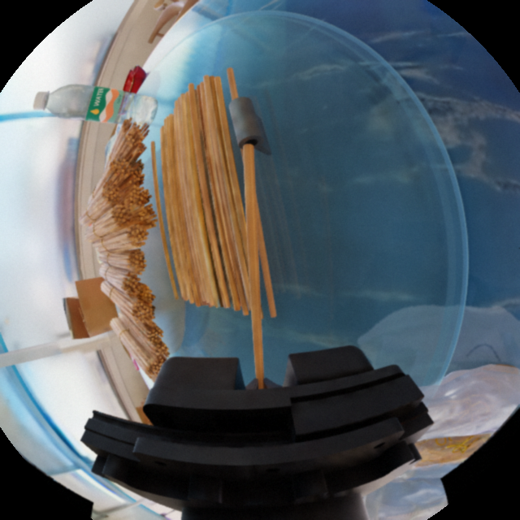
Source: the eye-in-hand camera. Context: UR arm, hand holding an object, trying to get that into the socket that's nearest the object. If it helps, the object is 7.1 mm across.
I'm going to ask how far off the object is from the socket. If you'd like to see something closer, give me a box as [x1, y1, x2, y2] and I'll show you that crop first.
[210, 100, 310, 200]
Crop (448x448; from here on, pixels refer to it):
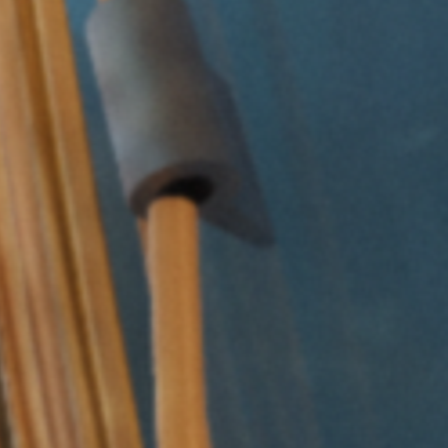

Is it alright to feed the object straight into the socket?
No. Tilt the object's rear end 11 degrees to the right and 5 degrees nearer to the camera, pivoting on its leading end. Shift the object 2 mm to the right and 3 mm further from the camera. Then slide it straight in.

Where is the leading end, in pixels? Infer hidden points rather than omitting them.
(172, 206)

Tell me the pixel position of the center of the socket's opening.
(185, 193)

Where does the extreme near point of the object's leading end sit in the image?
(169, 196)

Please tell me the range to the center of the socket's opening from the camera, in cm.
15.4 cm

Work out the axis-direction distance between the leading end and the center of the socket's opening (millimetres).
3 mm

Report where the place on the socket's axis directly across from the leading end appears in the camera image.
(190, 211)

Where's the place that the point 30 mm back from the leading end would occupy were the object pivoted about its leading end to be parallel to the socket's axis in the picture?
(217, 380)

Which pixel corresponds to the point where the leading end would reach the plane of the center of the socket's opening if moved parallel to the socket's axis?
(167, 188)

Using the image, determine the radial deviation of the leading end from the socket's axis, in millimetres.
4 mm
